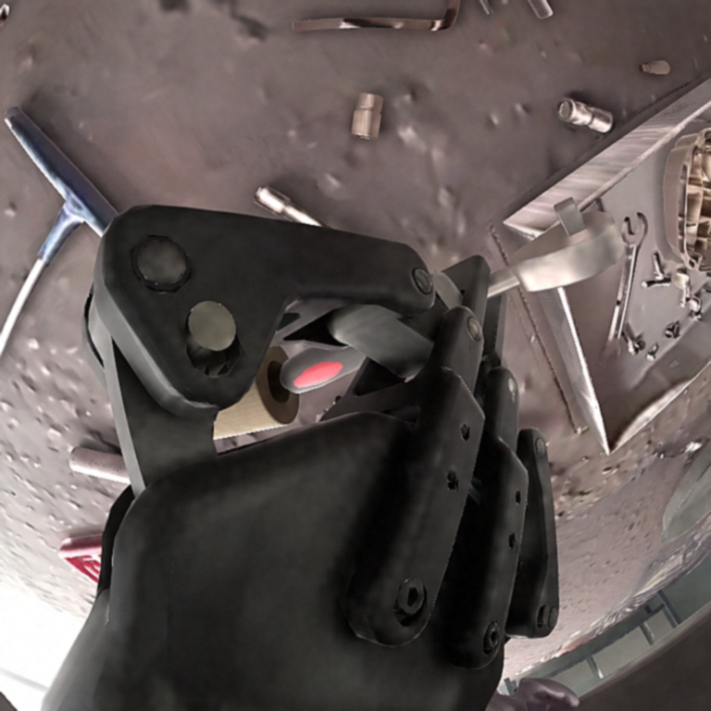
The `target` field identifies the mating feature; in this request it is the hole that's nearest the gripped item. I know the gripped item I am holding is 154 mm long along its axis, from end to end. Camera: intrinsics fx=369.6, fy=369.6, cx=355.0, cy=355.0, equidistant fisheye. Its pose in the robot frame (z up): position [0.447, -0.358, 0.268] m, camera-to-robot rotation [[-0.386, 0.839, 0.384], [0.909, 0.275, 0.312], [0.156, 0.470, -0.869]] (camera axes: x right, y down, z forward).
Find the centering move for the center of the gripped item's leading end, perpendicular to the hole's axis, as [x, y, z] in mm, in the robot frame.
[-0.1, -0.1, 0.0]
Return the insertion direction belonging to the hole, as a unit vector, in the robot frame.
[0.67, -0.70, -0.25]
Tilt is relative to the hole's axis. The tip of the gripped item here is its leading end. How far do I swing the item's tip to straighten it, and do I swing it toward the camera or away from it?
26.8°, toward the camera
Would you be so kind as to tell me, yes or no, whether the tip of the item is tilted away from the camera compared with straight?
Yes
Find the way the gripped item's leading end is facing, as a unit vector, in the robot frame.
[0.77, -0.33, -0.54]
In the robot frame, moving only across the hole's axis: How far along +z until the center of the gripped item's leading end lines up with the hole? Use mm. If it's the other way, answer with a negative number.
0
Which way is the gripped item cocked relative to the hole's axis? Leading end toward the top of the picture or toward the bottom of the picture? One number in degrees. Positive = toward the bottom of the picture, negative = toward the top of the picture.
6.0
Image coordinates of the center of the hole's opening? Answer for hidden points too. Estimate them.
(278, 381)
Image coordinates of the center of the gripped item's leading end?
(287, 379)
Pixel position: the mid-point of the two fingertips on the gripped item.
(469, 285)
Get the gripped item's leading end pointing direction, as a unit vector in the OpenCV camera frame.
[-0.68, 0.30, 0.66]
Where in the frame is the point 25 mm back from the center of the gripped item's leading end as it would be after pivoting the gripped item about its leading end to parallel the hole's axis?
(333, 367)
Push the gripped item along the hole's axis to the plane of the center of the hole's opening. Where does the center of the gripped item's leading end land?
(279, 381)
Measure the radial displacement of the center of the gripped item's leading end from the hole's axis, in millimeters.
0
